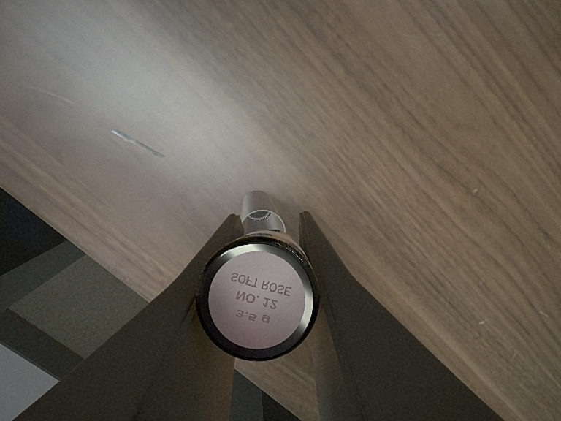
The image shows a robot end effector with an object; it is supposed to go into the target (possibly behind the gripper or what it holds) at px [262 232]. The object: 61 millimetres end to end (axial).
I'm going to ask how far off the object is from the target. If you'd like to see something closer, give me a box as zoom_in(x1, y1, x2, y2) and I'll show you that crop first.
zoom_in(170, 141, 450, 421)
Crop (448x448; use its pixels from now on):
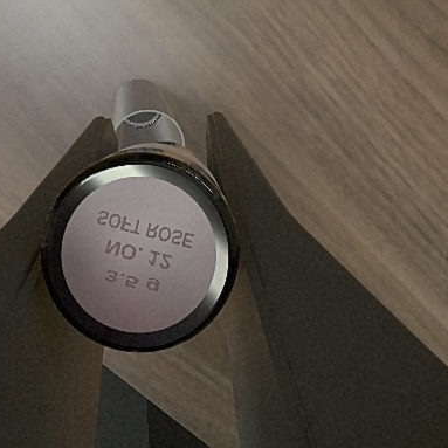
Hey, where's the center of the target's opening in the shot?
[147, 146]
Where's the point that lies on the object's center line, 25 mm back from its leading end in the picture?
[158, 196]
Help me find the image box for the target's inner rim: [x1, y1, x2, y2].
[112, 112, 182, 180]
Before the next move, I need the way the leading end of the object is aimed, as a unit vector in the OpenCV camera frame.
[0.02, 0.02, 1.00]
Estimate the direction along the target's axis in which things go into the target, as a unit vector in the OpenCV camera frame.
[-0.11, -0.21, 0.97]
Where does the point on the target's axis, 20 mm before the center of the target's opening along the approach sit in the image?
[152, 172]
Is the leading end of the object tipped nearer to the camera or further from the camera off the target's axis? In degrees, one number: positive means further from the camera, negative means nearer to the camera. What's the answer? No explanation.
+14.2
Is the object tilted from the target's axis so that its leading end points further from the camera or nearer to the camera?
Further
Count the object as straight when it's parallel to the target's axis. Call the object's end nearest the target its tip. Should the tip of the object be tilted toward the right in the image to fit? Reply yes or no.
no
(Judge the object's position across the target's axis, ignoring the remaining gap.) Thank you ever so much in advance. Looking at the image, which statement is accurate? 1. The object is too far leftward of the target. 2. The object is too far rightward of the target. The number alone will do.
2
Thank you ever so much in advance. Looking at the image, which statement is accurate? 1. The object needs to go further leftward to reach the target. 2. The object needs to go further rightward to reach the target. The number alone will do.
1
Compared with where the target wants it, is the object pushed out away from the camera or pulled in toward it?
Pushed out
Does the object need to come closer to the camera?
Yes.
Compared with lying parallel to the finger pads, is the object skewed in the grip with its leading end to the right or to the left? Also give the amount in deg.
0.0°
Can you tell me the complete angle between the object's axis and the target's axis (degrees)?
14.9°
